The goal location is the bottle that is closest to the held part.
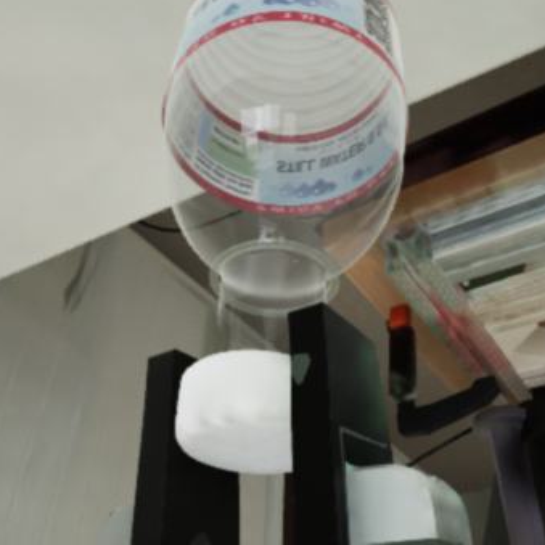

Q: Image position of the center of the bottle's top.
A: (272, 323)
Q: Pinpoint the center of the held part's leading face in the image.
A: (258, 387)
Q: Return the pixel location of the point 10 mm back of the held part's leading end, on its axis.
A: (254, 440)
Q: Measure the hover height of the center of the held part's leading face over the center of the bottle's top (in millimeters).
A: 15.1 mm
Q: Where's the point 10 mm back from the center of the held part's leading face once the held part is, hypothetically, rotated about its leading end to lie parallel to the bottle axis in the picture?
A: (255, 440)
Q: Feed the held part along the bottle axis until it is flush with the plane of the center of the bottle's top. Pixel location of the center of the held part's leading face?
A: (262, 318)
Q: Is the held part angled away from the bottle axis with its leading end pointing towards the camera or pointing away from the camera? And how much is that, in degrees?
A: Away, 1°
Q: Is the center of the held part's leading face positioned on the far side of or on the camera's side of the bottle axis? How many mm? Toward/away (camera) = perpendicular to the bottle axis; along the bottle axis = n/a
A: Camera's side, 1.8 mm
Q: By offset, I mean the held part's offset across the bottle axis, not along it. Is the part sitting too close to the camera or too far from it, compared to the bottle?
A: Too close
